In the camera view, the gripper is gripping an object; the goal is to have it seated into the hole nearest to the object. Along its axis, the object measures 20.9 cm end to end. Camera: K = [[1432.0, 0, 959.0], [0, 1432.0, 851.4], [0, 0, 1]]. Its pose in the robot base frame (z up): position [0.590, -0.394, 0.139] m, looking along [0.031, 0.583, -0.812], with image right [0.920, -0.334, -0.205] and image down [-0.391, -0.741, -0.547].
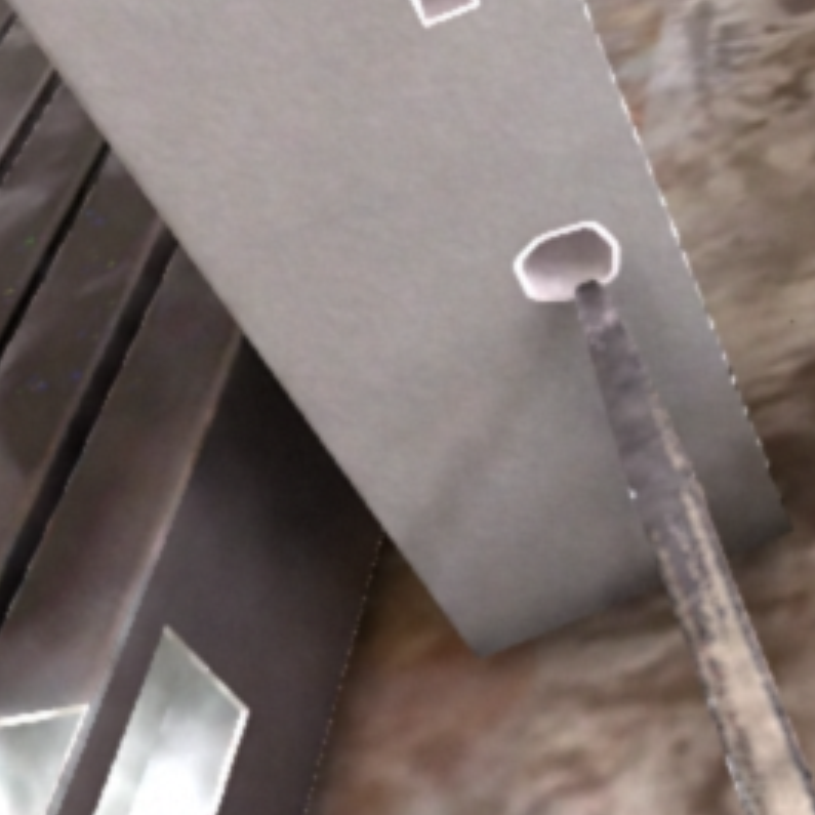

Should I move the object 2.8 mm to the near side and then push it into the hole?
Not yet. Tilt the object's tail end 2 degrees to the far side, pivoting on its leading end. Then make that move, and guide it straight in.
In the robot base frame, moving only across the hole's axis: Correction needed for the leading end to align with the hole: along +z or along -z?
+z
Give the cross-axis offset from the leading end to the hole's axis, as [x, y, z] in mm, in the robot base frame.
[-0.8, 0.0, 2.9]
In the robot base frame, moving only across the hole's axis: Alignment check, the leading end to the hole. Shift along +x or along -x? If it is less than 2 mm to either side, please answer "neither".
neither
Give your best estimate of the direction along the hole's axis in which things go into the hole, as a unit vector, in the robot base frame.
[0.00, 1.00, 0.00]
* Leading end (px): (587, 285)
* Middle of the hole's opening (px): (569, 263)
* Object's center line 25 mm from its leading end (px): (628, 394)
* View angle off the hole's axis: 29 degrees
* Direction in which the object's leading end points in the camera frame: [-0.34, -0.71, 0.61]
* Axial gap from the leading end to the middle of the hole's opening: 0.7 mm
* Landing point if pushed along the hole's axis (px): (586, 282)
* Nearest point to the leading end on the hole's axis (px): (570, 266)
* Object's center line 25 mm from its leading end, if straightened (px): (629, 402)
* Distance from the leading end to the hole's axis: 3.0 mm
